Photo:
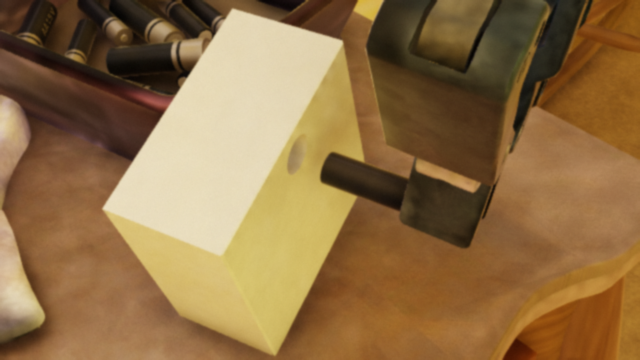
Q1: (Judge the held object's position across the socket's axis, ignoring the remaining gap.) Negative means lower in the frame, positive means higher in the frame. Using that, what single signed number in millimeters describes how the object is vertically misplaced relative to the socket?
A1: -0.7 mm
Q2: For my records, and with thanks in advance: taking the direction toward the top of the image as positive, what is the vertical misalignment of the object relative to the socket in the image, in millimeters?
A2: -0.7 mm
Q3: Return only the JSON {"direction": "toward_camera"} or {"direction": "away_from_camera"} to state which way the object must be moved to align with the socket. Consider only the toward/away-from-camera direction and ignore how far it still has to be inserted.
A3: {"direction": "toward_camera"}
